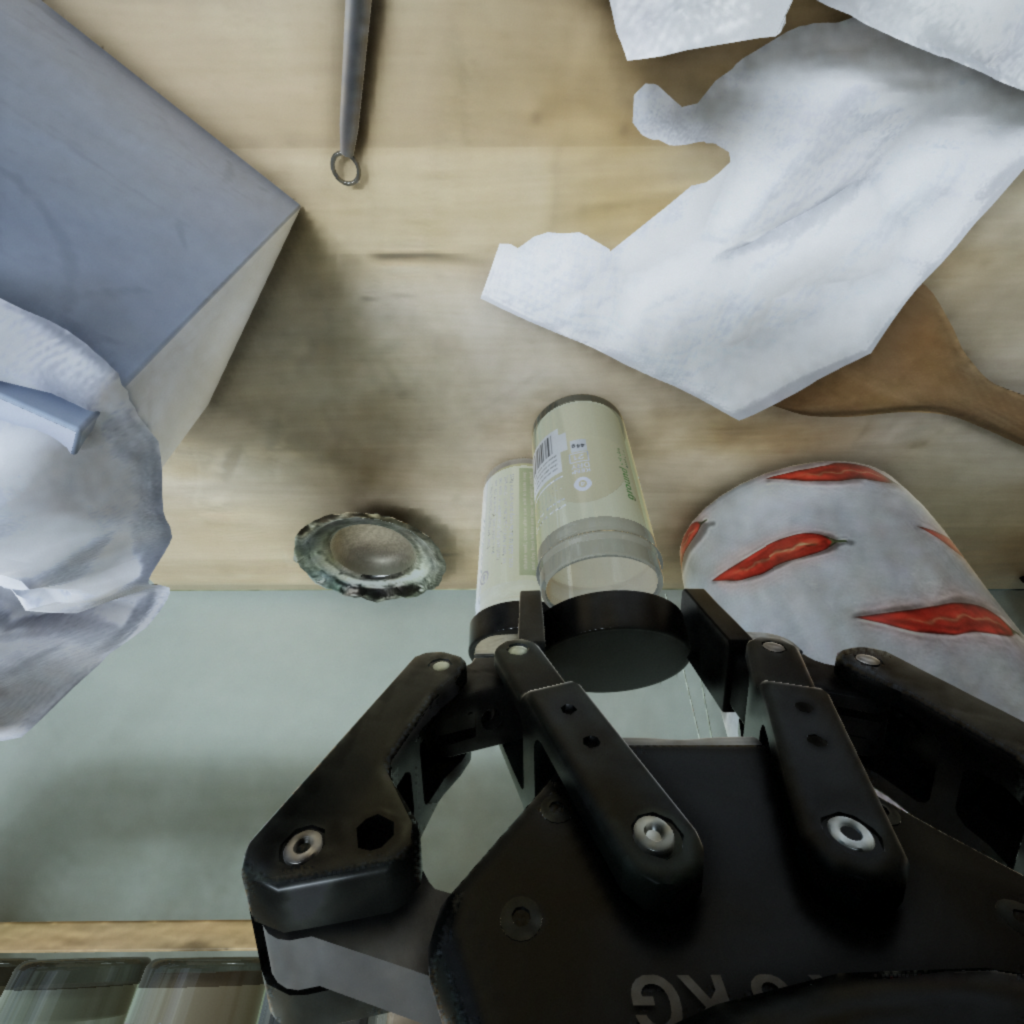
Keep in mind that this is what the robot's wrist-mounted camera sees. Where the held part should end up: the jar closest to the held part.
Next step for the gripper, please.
Shift the held part 3.8 mm further from the camera. Then push it straight on.
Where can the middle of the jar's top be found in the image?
[601, 590]
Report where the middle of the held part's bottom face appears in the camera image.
[606, 629]
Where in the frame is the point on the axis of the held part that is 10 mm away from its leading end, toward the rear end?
[611, 656]
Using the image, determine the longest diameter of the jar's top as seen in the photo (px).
125
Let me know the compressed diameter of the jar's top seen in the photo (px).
66
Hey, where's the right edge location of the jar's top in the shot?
[664, 583]
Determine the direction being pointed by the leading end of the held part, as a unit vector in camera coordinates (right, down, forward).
[-0.01, -0.75, 0.66]
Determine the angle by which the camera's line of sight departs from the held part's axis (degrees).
63
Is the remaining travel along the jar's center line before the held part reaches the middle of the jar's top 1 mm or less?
no
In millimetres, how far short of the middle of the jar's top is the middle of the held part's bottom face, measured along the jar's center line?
18.3 mm
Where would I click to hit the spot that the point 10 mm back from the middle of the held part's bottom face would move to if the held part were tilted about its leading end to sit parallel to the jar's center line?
[611, 656]
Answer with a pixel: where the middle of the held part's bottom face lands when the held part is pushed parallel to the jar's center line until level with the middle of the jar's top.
[600, 585]
